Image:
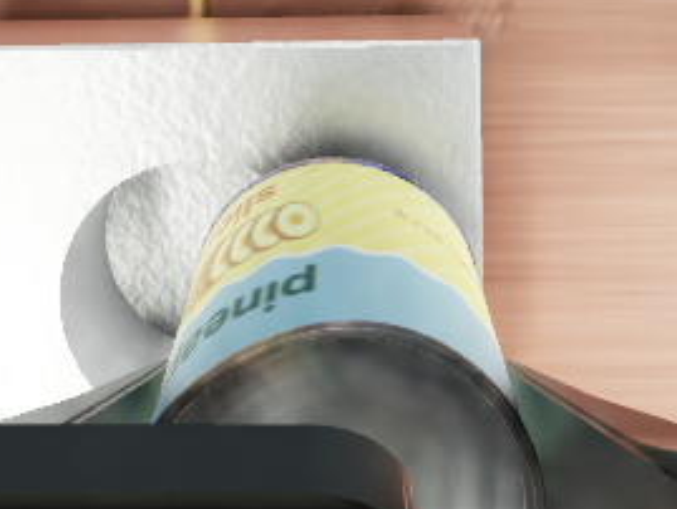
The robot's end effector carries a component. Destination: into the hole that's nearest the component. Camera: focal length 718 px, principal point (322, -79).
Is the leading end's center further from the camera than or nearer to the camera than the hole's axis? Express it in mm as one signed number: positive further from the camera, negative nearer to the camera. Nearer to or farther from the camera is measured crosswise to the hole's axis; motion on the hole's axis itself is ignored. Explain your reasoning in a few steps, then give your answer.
Leading end at (335, 291), hole at (195, 298)
Gap along the axis ≈ 5.1 mm
Pushed straight in, it lands at (335, 279)
Its miss has a component of 48.5 px nearer to the camera
Scale that way ≈ 4.21 px/mm
Offset = 48.5 / 4.21 = 11.5 mm
Answer: -11.5
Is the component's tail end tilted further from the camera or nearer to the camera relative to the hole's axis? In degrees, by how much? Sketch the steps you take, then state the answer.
Leading end at (335, 291)
30 mm back along its center line: (334, 395)
If it were straight, that would be at (333, 375)
The difference has a component of 19.3 px further from the camera
At about 5.32 px/mm, that's 19.3 / 5.32 = 3.6 mm
Its tail end leans asin(3.6 / 30) = 7° that way, so its leading end points nearer to the camera
Answer: Further, 7°
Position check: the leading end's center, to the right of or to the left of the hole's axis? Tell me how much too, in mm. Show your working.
Leading end at (335, 291), hole at (195, 298)
Gap along the axis ≈ 5.1 mm
Pushed straight in, it lands at (335, 279)
Its miss has a component of 133.4 px to the right
Scale that way ≈ 4.25 px/mm
Offset = 133.4 / 4.25 = 31.4 mm
Answer: Right, 31.4 mm
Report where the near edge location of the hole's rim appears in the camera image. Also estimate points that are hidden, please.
(223, 161)
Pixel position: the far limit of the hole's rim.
(167, 433)
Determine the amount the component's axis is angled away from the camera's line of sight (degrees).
35°
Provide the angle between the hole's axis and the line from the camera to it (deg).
30°
